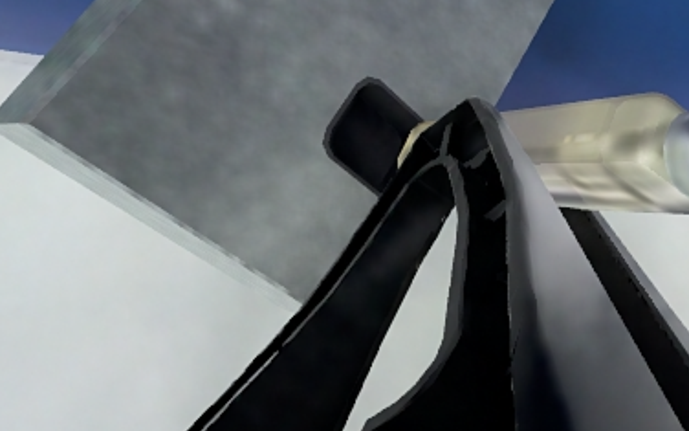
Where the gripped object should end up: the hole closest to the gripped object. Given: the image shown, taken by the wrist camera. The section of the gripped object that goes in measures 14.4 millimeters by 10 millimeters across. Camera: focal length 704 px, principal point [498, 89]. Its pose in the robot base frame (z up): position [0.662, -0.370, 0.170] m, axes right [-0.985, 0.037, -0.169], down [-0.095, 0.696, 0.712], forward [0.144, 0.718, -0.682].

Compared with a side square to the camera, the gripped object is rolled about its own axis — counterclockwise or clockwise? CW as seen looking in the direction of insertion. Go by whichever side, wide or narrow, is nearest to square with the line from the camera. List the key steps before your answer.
Across its leading end, its midline runs from [421, 188] to [443, 140]
Square to the camera, that would run from [433, 191] to [432, 136]
So it's rolled about 30° clockwise
=> Clockwise

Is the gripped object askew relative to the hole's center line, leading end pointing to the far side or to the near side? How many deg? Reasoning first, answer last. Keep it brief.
If it were straight, the gripped object would be seen about 37° from end-on
It's seen about 31° from end-on
Its back end leans 37 - 31 = 6° to the near side, so its leading end points to the far side
=> Far side, 6°

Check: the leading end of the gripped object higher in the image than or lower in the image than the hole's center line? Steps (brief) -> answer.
Leading end at [432, 163], hole at [384, 142]
Gap along the axis ≈ 6.4 mm
Pushed straight in, it lands at [411, 162]
Its miss has a component of 18.6 px toward the bottom of the picture
Scale that way ≈ 5.65 px/mm
Offset = 18.6 / 5.65 = 3.3 mm
=> Lower

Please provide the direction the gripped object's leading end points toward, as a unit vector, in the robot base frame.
[0.69, 0.62, -0.37]

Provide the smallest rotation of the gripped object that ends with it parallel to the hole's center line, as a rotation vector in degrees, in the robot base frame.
[-2, -2, -6]

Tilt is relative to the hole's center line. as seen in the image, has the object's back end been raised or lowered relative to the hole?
it's been raised.

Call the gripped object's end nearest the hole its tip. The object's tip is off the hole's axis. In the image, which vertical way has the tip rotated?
Down

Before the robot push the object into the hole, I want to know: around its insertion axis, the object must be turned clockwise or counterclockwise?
Clockwise

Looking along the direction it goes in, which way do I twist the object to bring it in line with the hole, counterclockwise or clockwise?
Twist it 7° clockwise.

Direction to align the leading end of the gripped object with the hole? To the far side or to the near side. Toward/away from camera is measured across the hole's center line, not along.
Near side

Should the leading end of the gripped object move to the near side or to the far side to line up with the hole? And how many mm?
Near side, 5.9 mm

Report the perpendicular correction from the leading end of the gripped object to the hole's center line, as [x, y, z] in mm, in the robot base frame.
[4.0, -5.5, 0.5]
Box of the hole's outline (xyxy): [321, 74, 440, 209]
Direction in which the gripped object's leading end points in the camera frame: [-0.59, 0.10, 0.80]
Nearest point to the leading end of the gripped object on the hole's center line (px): [405, 143]
